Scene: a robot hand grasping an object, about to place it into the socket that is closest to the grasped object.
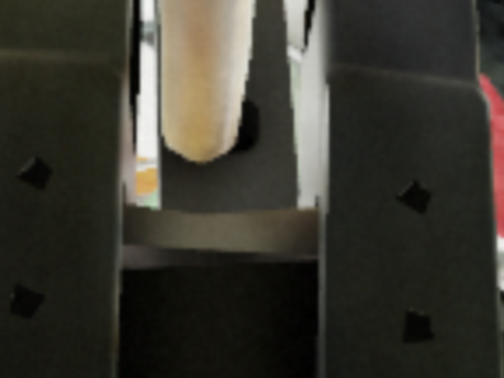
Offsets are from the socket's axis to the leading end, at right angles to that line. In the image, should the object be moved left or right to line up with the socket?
Right

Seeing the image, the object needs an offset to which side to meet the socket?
The right

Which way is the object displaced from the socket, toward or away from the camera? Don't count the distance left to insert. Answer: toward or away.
toward
